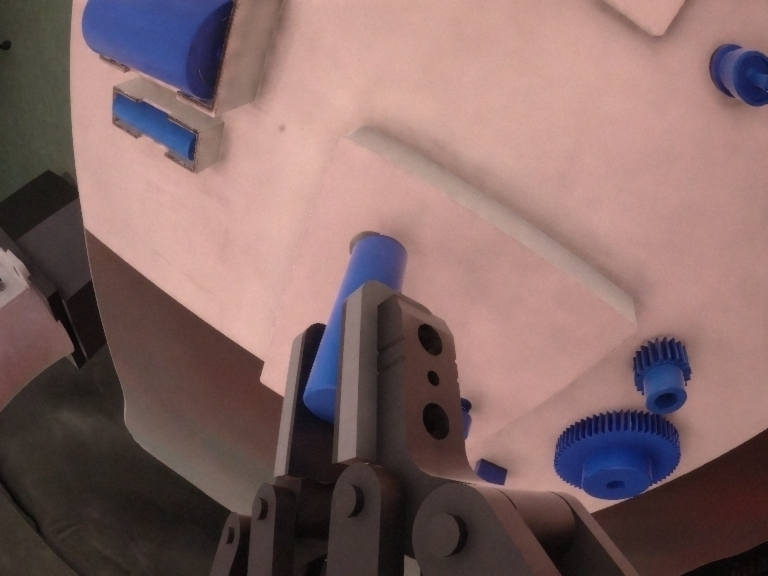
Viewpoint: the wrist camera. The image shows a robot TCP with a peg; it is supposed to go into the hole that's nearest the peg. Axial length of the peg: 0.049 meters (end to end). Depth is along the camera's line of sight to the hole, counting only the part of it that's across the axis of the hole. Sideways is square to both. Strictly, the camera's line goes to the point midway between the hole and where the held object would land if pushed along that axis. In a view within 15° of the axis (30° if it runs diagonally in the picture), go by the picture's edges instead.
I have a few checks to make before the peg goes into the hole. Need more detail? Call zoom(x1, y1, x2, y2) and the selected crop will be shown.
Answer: zoom(340, 160, 490, 310)
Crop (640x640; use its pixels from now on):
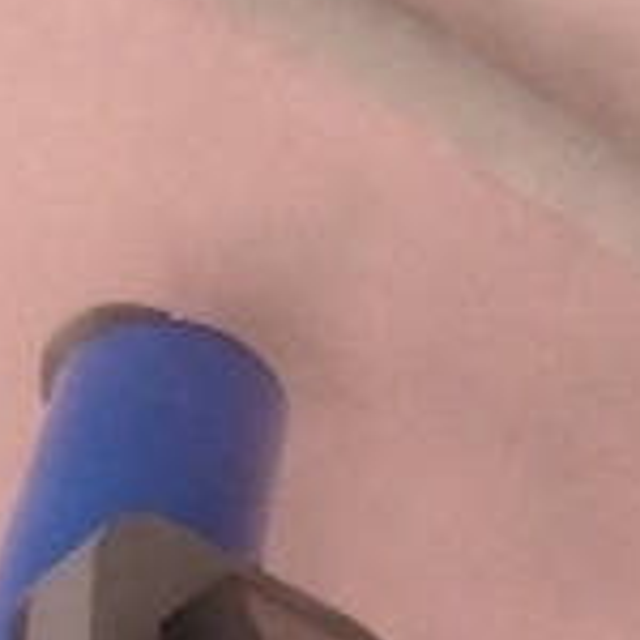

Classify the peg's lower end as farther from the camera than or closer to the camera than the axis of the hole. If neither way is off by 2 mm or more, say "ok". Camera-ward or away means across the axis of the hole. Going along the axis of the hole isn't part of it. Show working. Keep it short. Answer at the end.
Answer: Leading end at (172, 410), hole at (145, 406)
Gap along the axis ≈ 8.8 mm
Pushed straight in, it lands at (218, 345)
Its miss has a component of 92.4 px closer to the camera
Scale that way ≈ 10.81 px/mm
Offset = 92.4 / 10.81 = 8.5 mm
Final answer: closer

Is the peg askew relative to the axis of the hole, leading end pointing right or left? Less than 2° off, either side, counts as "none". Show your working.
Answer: Leading end at (172, 410)
10 mm back along its center line: (146, 510)
If it were straight, that would be at (113, 495)
The difference has a component of 35.1 px right
At about 16.09 px/mm, that's 35.1 / 16.09 = 2.2 mm
Its back end leans asin(2.2 / 10) = 13° that way, so its leading end points left
Final answer: left

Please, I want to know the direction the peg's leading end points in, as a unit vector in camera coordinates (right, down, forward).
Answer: [0.16, -0.68, 0.72]
